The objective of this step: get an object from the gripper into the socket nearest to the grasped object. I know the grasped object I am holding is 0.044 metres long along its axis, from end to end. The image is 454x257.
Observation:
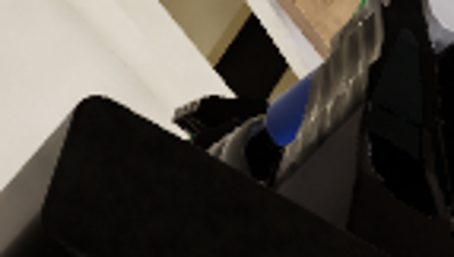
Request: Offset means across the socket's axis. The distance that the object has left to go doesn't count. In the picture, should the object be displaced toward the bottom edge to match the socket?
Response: Yes

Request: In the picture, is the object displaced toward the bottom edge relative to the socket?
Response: No

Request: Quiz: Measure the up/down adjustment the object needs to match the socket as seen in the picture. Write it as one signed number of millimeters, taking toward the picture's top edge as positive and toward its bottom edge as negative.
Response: -1.9 mm

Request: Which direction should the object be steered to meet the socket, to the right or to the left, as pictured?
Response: It should be steered to the right.

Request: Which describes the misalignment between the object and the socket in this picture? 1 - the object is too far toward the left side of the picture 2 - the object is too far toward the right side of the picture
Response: 1

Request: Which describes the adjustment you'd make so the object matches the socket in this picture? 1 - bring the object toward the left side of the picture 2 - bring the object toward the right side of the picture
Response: 2

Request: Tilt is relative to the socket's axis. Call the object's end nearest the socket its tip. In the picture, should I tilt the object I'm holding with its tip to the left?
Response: No

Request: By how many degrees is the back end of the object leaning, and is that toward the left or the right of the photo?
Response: 10°, toward the right.

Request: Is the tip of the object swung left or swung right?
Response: It's swung left.

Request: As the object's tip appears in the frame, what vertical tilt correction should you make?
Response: Tip tilted up

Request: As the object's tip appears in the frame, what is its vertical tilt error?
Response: Tip tilted down

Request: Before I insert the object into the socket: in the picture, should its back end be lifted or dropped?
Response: Dropped
